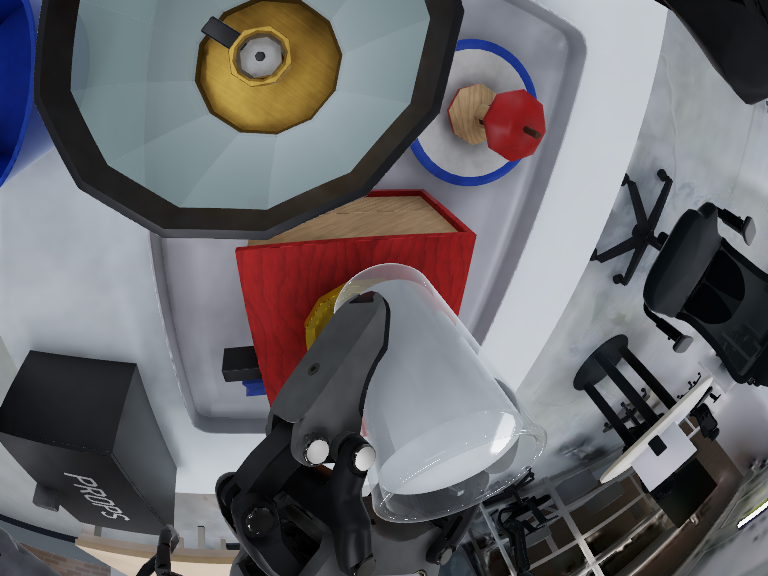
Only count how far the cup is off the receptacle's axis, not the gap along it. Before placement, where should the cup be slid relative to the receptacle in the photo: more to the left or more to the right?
It should be slid more to the left.
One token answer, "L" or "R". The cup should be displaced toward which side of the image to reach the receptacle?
L
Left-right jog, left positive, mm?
13.7 mm
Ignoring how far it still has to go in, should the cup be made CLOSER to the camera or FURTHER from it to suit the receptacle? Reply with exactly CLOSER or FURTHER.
FURTHER
